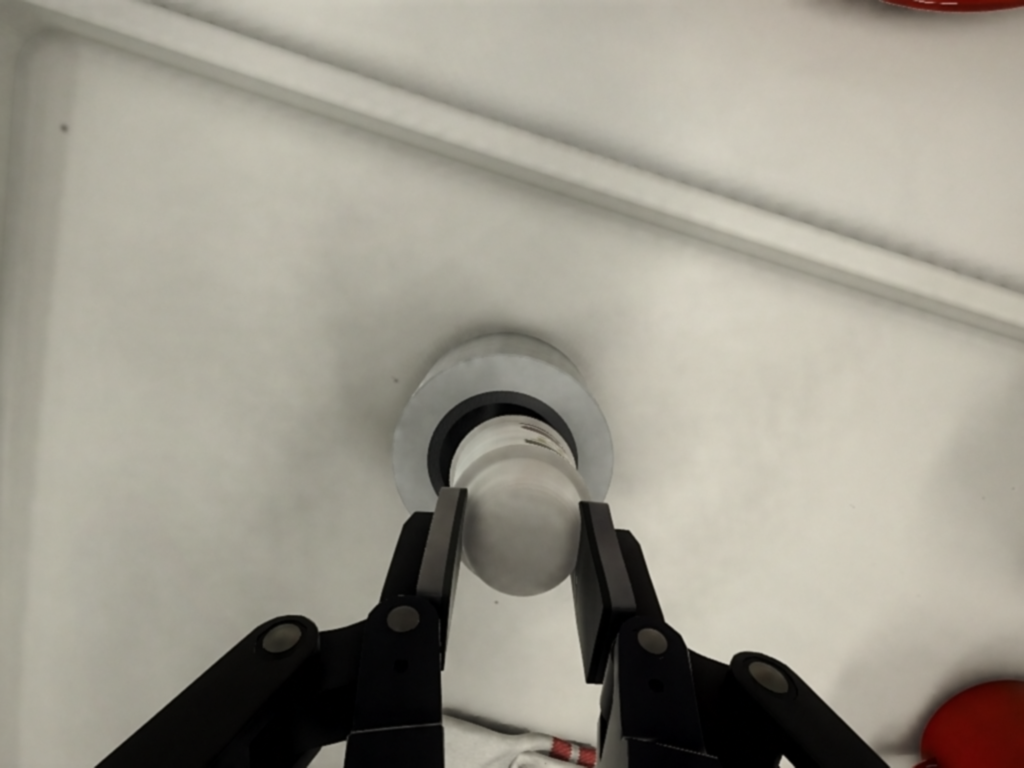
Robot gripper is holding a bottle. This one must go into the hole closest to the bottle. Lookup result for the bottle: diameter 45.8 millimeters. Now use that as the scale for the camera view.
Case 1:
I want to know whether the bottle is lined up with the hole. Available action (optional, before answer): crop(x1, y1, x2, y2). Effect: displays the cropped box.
crop(280, 328, 720, 768)
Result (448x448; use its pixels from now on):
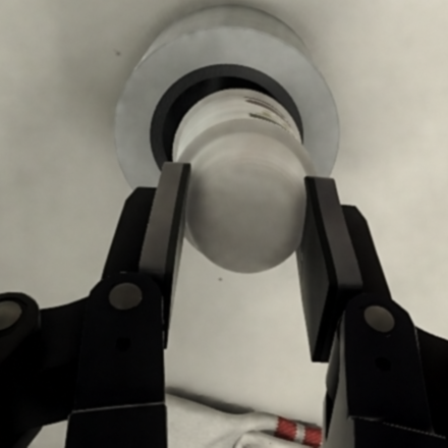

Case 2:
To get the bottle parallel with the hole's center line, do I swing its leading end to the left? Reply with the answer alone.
No

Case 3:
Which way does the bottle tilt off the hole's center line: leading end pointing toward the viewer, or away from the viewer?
Away

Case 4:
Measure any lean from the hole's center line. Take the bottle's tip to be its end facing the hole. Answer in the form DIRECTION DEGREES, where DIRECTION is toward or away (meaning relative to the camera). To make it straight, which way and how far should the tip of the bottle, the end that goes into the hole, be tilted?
toward 11.8

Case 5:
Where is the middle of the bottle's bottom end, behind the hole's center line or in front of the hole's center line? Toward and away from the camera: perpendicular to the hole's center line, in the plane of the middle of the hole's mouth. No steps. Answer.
Behind

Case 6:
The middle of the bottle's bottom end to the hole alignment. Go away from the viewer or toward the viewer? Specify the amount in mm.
2 mm toward

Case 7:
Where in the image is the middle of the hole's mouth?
(226, 137)

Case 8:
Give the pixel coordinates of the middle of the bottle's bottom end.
(237, 152)

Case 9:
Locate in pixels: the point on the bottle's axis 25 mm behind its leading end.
(240, 169)

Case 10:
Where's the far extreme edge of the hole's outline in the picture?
(225, 196)

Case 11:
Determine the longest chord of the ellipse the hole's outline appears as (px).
129

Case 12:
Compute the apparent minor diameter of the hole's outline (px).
120

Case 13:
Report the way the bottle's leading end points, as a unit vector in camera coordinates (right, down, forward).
[-0.04, -0.04, 1.00]

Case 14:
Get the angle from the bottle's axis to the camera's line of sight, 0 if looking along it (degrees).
12.6

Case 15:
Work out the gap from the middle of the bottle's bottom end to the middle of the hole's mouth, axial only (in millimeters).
7
